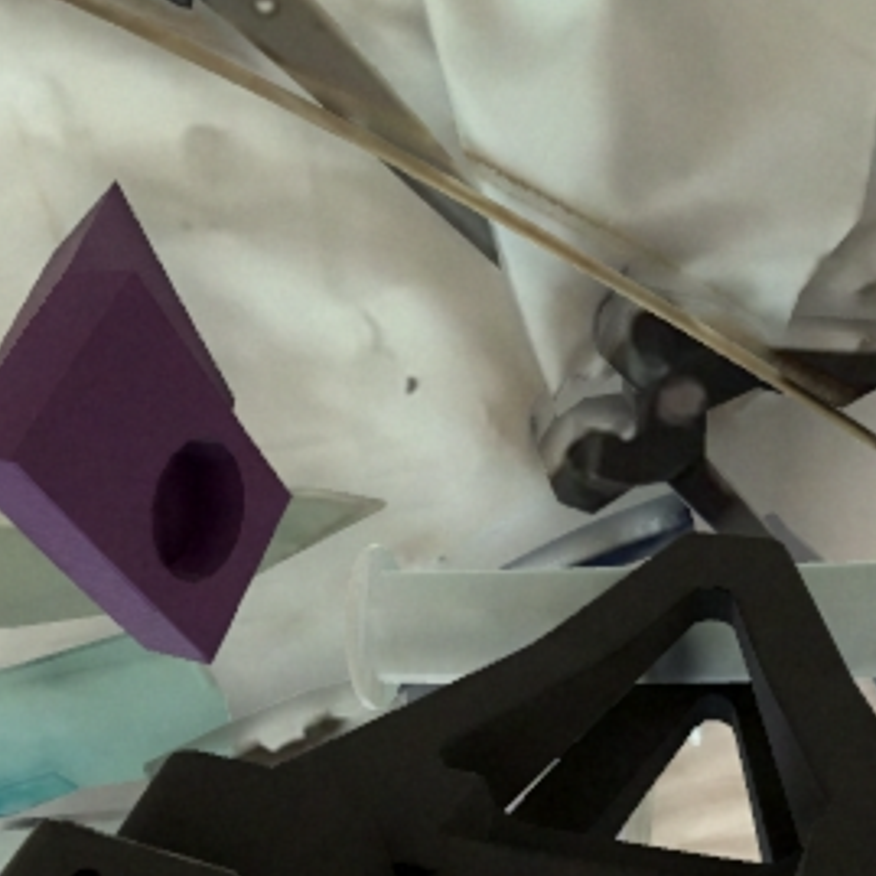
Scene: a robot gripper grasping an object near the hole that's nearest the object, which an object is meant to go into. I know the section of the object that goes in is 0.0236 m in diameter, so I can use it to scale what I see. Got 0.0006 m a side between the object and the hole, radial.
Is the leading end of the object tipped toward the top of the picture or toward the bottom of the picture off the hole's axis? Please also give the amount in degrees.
9° down

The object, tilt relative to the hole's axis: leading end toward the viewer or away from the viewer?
Toward

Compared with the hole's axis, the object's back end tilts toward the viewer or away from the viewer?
Away

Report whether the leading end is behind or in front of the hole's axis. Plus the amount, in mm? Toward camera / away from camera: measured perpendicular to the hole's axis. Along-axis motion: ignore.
8 mm in front

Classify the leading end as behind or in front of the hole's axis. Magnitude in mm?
8 mm in front
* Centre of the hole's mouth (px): [200, 510]
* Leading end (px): [372, 627]
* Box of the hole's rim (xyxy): [151, 438, 244, 581]
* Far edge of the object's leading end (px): [397, 630]
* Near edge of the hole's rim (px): [152, 499]
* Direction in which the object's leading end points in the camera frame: [-0.98, 0.03, 0.21]
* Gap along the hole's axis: 42 mm
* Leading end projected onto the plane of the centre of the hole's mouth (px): [156, 586]
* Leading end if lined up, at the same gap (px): [412, 539]
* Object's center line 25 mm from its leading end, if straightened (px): [531, 655]
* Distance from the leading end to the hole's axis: 16 mm
